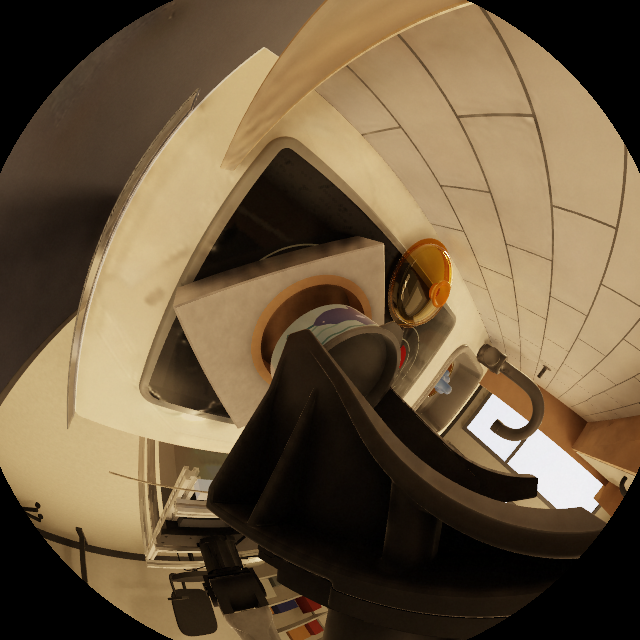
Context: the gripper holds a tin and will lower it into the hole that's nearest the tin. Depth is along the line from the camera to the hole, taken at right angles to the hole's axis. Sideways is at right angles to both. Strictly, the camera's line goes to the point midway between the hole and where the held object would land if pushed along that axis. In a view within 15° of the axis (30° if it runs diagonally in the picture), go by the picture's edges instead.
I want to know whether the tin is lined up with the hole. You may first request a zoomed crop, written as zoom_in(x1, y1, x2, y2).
zoom_in(170, 260, 390, 480)
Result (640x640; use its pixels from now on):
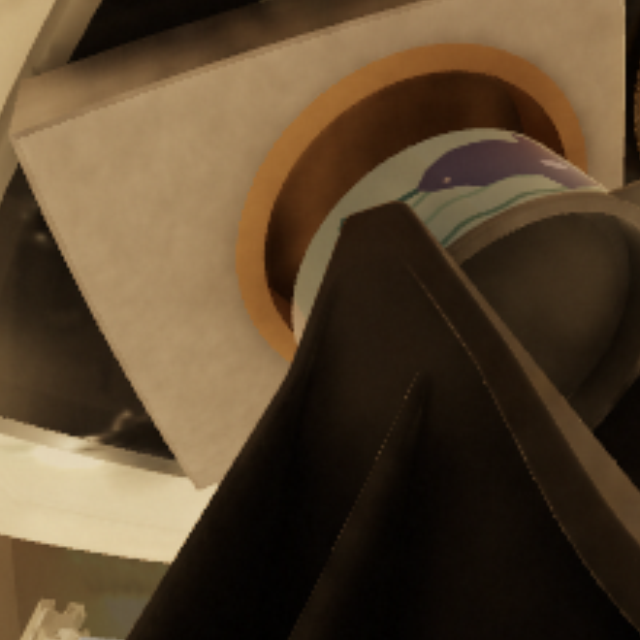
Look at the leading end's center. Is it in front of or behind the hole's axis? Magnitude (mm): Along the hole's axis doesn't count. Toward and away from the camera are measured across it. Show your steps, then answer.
Leading end at (449, 281), hole at (429, 233)
Gap along the axis ≈ 8.4 mm
Pushed straight in, it lands at (430, 259)
Its miss has a component of 20.3 px away from the viewer
Scale that way ≈ 3.63 px/mm
Offset = 20.3 / 3.63 = 5.6 mm
Answer: behind, 5.6 mm
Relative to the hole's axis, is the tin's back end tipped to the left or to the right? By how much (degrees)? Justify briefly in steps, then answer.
Leading end at (449, 281)
10 mm back along its center line: (474, 309)
If it were straight, that would be at (474, 310)
The difference has a component of 1.0 px to the right
At about 5.33 px/mm, that's 1.0 / 5.33 = 0.2 mm
Its back end leans asin(0.2 / 10) = 1° that way, so its leading end points to the left
Answer: right, 1°
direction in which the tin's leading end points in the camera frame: [-0.47, -0.42, 0.78]
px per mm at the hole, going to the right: 5.0
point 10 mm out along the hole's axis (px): (452, 259)
